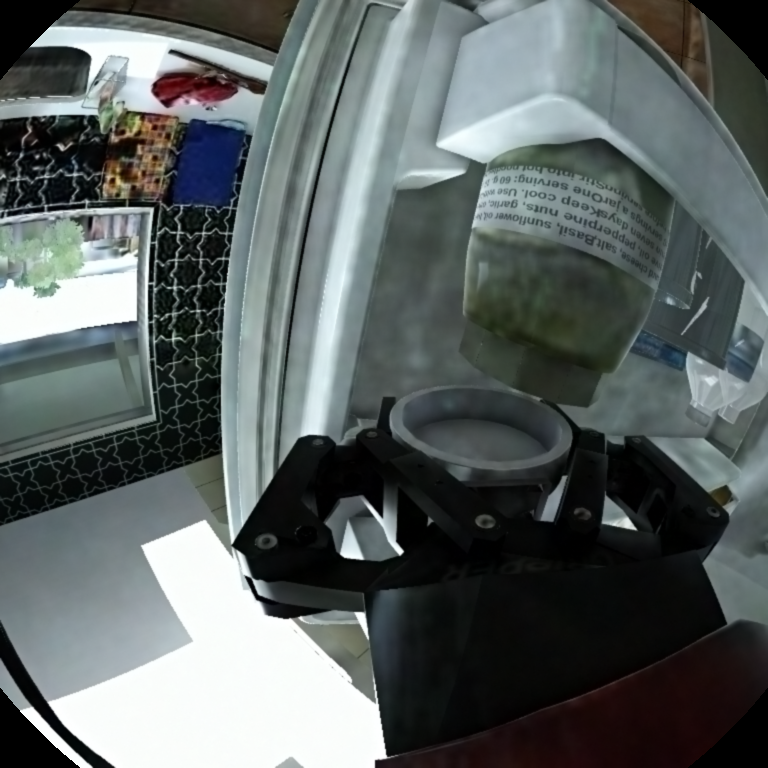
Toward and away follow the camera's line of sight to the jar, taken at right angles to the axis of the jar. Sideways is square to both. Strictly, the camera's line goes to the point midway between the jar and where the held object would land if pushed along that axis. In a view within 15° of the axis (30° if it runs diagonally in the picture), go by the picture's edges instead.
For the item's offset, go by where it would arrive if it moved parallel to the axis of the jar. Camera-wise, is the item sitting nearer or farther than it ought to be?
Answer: nearer

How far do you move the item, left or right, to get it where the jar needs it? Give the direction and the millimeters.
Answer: 11.6 mm right

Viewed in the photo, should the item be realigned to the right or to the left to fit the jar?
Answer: Right

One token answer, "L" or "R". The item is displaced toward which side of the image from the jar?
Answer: L

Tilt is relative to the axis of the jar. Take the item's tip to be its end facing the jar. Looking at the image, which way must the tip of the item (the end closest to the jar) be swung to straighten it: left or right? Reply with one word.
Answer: right
